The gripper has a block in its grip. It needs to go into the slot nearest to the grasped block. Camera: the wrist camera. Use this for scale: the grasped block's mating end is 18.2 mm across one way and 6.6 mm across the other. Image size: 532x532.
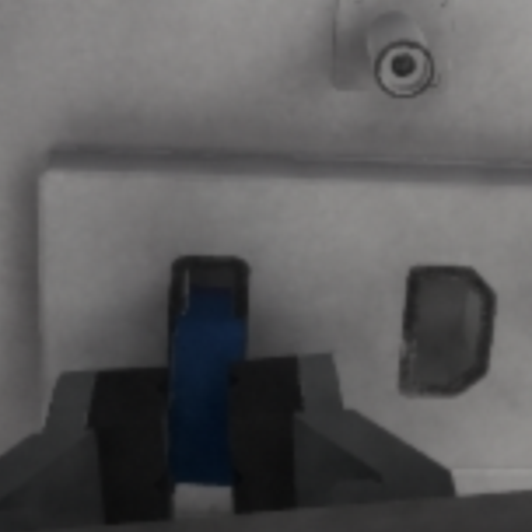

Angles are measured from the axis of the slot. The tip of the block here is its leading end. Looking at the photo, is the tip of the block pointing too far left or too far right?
It's pointing too far left.
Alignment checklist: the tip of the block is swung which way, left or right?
left
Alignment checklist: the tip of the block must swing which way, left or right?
right
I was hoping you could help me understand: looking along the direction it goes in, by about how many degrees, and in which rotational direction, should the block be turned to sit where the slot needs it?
5° counterclockwise
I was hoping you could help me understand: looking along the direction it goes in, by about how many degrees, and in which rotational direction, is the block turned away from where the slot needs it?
5° clockwise
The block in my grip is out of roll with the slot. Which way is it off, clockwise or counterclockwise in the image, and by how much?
Clockwise, by 5°.
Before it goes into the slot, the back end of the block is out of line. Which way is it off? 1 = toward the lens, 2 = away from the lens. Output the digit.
2
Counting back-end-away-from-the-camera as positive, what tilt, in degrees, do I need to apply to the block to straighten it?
-5 degrees
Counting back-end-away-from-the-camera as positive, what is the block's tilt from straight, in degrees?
5 degrees
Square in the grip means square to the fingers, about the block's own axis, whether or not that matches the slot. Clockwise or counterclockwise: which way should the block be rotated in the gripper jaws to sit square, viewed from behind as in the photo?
Counterclockwise
